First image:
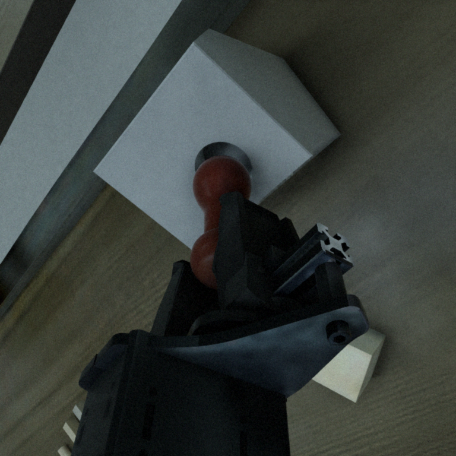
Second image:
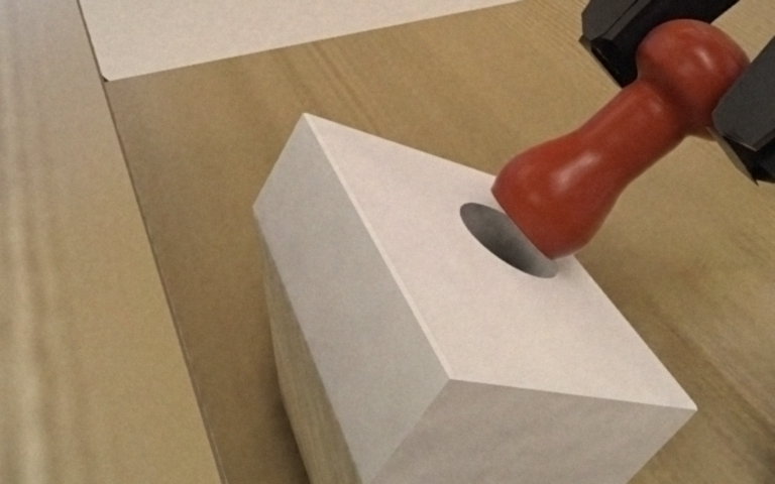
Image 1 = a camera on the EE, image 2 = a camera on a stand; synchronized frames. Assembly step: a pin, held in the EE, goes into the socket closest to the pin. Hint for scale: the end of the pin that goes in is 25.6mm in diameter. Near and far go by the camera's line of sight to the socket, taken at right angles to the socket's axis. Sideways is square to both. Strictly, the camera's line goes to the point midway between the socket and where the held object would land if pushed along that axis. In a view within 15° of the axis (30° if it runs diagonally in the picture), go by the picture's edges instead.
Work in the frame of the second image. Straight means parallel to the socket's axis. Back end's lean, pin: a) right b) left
a
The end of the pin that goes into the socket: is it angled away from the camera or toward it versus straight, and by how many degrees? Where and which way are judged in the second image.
Toward the camera, 14°
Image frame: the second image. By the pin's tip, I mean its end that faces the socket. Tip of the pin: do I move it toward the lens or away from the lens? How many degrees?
Away from the lens, 14°
